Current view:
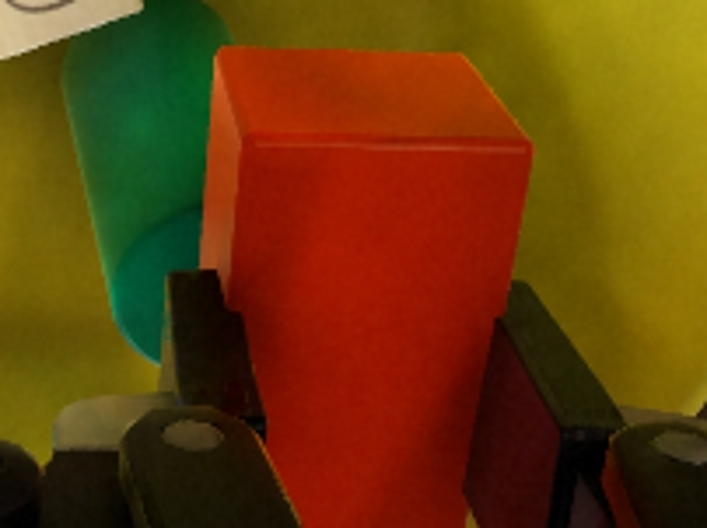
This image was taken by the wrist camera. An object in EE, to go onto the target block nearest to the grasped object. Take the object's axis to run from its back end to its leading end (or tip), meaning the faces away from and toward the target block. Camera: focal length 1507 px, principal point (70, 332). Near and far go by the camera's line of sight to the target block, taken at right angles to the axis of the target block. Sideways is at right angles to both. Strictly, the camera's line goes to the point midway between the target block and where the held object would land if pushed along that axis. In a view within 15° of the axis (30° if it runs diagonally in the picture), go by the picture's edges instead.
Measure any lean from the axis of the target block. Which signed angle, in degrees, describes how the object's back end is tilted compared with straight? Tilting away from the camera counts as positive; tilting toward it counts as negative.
-12°
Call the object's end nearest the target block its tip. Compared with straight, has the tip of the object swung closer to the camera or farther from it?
farther
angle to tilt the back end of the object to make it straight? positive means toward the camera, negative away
-12°
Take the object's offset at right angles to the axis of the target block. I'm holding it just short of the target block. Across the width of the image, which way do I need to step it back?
To the left.
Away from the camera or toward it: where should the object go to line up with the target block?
Away from it
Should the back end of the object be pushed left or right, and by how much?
Right, 2°
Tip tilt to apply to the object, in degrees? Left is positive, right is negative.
+2°
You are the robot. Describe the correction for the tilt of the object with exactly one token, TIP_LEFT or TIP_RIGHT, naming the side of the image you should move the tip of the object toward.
TIP_LEFT
